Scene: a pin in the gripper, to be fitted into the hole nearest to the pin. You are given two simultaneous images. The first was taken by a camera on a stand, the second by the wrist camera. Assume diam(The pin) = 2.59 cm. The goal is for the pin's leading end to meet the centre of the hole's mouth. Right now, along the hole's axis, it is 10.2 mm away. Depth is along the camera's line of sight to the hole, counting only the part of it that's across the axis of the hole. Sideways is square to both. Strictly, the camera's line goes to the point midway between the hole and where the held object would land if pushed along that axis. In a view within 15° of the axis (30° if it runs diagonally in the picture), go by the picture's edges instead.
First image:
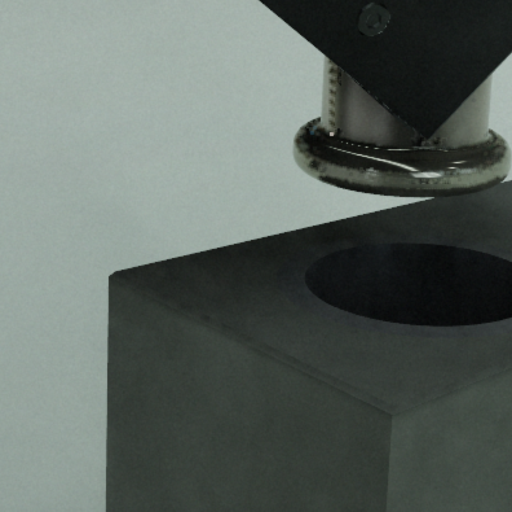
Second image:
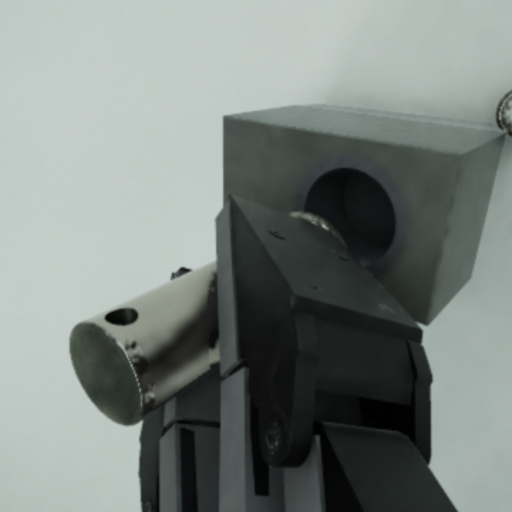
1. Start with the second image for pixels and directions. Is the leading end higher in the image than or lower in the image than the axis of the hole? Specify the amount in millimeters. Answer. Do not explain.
lower, 4 mm

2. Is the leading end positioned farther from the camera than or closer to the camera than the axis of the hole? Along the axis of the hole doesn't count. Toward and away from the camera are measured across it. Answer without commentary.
farther

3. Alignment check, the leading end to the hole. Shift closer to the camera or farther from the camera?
closer
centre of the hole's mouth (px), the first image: (424, 281)
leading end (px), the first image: (401, 170)
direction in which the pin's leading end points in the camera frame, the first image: [-0.08, 0.97, 0.23]
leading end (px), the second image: (309, 258)
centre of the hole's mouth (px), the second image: (347, 219)
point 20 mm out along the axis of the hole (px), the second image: (306, 240)
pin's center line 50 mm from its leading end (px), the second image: (167, 339)
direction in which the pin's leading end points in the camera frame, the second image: [0.60, -0.34, 0.73]
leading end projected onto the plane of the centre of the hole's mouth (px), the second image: (329, 247)
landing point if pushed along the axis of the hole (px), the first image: (396, 251)
